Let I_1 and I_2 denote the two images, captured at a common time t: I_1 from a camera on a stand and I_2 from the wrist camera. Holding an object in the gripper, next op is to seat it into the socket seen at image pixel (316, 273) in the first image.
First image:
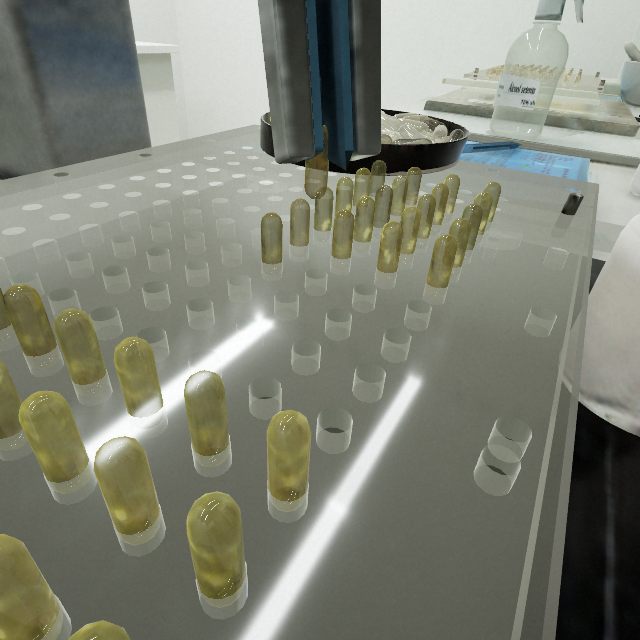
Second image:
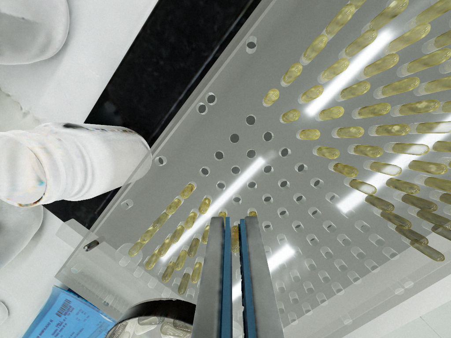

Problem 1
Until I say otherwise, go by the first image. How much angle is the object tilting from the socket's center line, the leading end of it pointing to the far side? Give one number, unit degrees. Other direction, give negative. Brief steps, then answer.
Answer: Leading end at (315, 198)
10 mm back along its center line: (317, 162)
If it were straight, that would be at (316, 161)
The difference has a component of 0.6 px to the near side
At about 0.97 px/mm, that's 0.6 / 0.97 = 0.6 mm
Its rear end leans asin(0.6 / 10) = 3° that way, so its leading end points to the far side
So: 3

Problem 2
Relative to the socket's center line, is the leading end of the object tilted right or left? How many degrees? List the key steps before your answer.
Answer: Leading end at (315, 198)
10 mm back along its center line: (317, 162)
If it were straight, that would be at (316, 161)
The difference has a component of 0.4 px right
At about 3.8 px/mm, that's 0.4 / 3.8 = 0.1 mm
Its rear end leans asin(0.1 / 10) = 1° that way, so its leading end points left
So: 1° left

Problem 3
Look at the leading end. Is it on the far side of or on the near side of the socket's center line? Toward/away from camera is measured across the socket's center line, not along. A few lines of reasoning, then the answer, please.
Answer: The first image: leading end at (315, 198), socket at (316, 273)
The second image: leading end at (235, 227), socket at (236, 201)
Let g be the gap along the axis, d the offset away from the first image's camera, and s the offset to the right in the first image
s ≈ -1.5 mm
In the first image it looks 20.6 mm out along the axis: 0.88 g + 0.47 d = 20.6
In the second image it looks 15.6 mm out along the axis: 0.42 g + 0.89 d - 0.2 s = 15.6
Solving: g = 19.0 mm, d = 8.2 mm
So: Far side
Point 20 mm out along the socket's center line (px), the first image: (320, 205)
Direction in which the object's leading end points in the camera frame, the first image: [-0.06, 0.80, 0.60]
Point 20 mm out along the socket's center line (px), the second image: (236, 216)
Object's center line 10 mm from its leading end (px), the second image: (235, 238)
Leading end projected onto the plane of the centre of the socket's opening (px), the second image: (236, 212)
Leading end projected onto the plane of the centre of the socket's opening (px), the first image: (312, 260)
